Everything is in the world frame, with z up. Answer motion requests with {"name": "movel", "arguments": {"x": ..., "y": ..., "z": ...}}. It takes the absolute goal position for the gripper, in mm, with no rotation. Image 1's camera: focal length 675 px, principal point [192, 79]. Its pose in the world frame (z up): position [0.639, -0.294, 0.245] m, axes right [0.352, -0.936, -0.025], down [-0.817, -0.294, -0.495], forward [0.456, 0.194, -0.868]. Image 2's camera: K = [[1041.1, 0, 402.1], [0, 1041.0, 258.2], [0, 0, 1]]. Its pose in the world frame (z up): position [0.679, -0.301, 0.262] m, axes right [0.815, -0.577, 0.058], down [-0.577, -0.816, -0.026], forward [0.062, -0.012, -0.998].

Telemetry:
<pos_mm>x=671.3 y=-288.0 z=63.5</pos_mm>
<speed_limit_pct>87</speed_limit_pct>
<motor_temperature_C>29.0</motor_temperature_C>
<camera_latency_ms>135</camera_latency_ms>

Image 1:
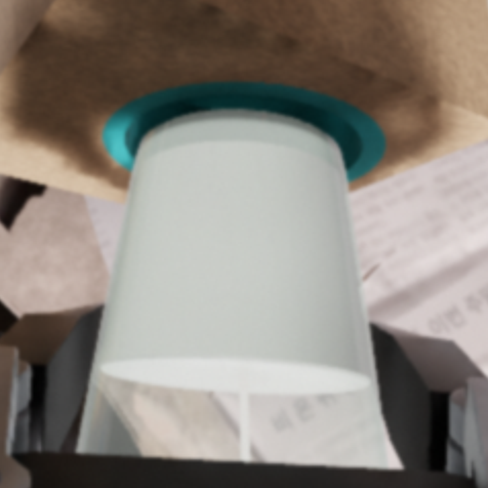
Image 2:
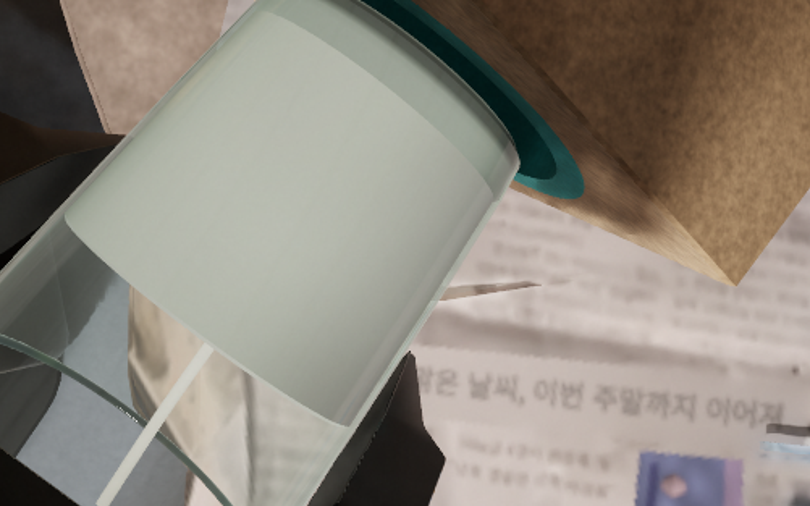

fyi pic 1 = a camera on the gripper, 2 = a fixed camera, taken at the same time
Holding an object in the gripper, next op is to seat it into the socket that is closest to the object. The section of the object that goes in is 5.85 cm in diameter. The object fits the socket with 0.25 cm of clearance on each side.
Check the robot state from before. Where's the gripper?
x=671.3 y=-288.0 z=63.5
